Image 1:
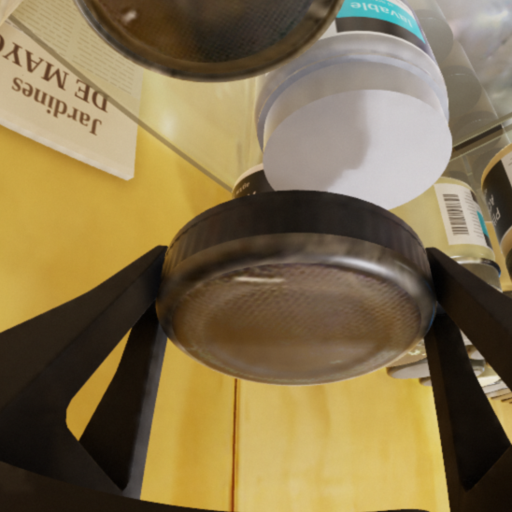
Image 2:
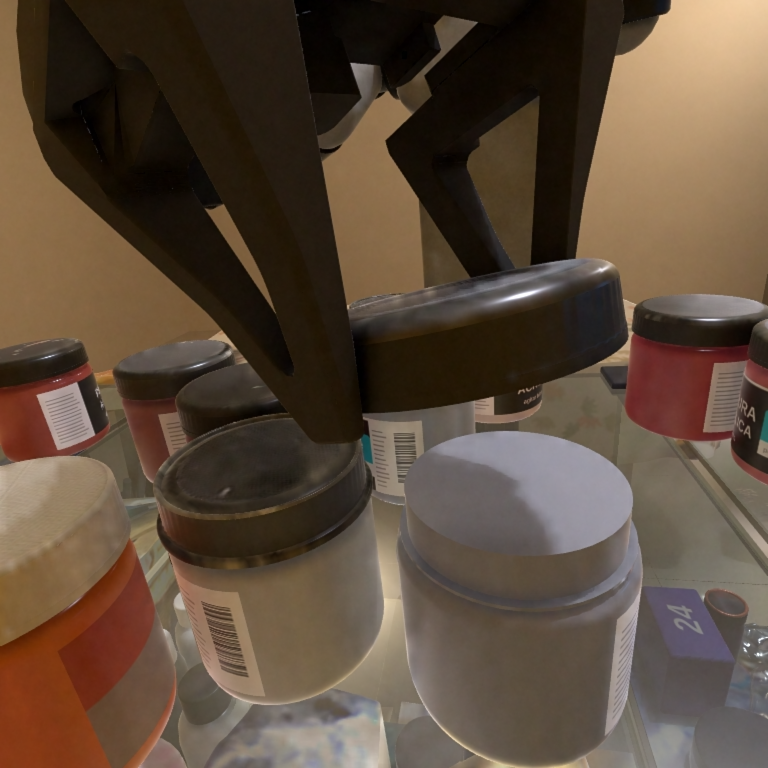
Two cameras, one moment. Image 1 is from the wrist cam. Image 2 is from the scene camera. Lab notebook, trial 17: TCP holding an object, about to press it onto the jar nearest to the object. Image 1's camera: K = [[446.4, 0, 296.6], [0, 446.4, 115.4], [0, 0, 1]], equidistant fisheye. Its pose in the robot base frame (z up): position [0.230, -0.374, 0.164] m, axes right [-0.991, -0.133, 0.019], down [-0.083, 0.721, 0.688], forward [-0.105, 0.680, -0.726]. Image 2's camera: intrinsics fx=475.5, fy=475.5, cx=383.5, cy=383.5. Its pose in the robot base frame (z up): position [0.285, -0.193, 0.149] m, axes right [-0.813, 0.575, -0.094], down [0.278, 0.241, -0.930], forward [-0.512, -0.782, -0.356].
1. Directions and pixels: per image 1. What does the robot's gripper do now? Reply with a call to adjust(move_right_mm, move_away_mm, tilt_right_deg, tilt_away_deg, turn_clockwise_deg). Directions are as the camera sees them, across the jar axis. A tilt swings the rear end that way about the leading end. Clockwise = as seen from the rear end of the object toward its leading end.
adjust(20.6, 2.5, -1, 11, 0)
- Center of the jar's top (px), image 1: [359, 163]
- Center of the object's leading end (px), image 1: [296, 287]
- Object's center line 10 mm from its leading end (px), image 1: [296, 319]
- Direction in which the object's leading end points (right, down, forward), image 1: [-0.01, -0.54, 0.84]
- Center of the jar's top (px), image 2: [511, 480]
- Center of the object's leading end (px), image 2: [458, 358]
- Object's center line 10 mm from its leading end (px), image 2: [449, 315]
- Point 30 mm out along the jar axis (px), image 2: [511, 381]
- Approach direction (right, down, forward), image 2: [0.09, 0.93, 0.36]
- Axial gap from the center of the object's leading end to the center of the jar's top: 42.2 mm
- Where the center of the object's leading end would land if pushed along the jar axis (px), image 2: [464, 514]
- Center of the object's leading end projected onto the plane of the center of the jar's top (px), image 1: [293, 163]
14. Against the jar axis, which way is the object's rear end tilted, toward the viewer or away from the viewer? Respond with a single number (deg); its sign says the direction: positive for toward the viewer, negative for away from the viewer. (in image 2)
-6
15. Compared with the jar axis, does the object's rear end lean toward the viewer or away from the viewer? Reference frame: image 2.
Away
